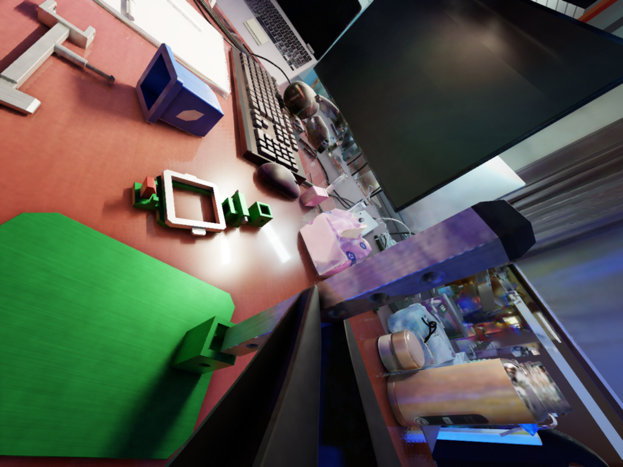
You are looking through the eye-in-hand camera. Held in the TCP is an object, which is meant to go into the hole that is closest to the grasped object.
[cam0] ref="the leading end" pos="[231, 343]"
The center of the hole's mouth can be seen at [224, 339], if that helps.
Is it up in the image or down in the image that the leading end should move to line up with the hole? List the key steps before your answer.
Leading end at [231, 343], hole at [224, 339]
Gap along the axis ≈ 1.3 mm
Pushed straight in, it lands at [230, 343]
Its miss has a component of 6.0 px down in the image
Scale that way ≈ 1.61 px/mm
Offset = 6.0 / 1.61 = 3.7 mm
Final answer: up

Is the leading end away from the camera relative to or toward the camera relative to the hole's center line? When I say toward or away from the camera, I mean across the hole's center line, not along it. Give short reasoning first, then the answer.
Leading end at [231, 343], hole at [224, 339]
Gap along the axis ≈ 1.3 mm
Pushed straight in, it lands at [230, 343]
Its miss has a component of 5.1 px away from the camera
Scale that way ≈ 1.49 px/mm
Offset = 5.1 / 1.49 = 3.4 mm
Final answer: away

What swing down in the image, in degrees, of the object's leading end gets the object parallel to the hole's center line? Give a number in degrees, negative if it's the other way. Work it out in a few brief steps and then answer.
Leading end at [231, 343]
50 mm back along its center line: [280, 322]
If it were straight, that would be at [280, 324]
The difference has a component of 1.9 px up in the image
At about 1.96 px/mm, that's 1.9 / 1.96 = 1.0 mm
Its rear end leans asin(1.0 / 50) = 1° that way, so its leading end points down in the image
Final answer: -1

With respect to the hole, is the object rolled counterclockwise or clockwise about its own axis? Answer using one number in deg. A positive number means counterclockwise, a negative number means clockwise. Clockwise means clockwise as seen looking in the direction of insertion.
+3

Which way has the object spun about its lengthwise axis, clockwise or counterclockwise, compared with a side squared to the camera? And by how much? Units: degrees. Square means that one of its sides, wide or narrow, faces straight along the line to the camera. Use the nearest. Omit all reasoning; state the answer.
33° clockwise

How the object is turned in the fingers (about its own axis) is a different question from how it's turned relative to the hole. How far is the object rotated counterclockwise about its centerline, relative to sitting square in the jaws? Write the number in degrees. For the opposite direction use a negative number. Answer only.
+6

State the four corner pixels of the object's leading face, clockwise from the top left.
[225, 330], [242, 335], [237, 356], [219, 352]

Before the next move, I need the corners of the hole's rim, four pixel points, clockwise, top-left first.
[218, 323], [238, 331], [230, 356], [208, 349]

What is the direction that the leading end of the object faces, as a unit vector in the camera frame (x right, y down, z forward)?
[-0.72, 0.49, 0.49]

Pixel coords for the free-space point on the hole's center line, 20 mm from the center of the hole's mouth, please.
[241, 332]
